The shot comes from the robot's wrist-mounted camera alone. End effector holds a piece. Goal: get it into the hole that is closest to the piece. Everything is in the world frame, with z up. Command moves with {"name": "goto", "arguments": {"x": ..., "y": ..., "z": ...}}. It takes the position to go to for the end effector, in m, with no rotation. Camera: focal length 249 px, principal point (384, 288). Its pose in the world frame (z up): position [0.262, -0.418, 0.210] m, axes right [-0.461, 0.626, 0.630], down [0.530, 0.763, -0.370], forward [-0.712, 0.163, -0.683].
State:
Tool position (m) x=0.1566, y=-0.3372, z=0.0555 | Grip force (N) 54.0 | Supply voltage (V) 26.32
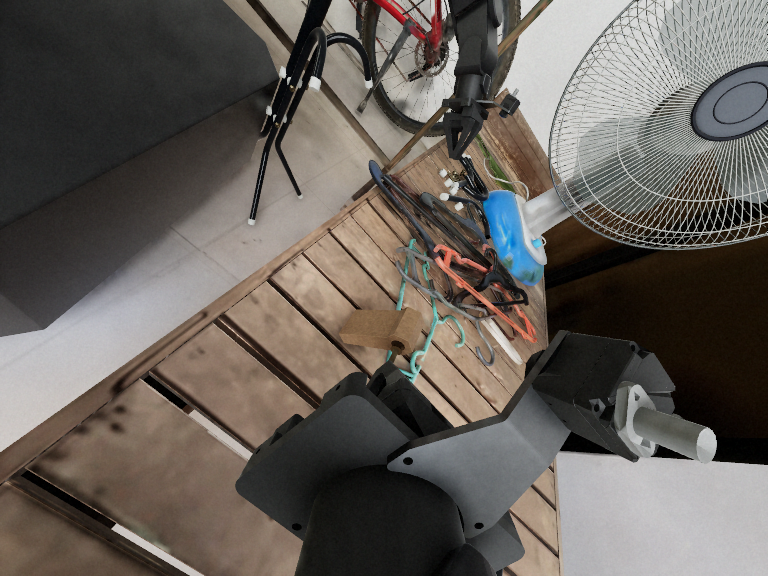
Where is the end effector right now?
x=0.1566, y=-0.3372, z=0.0555
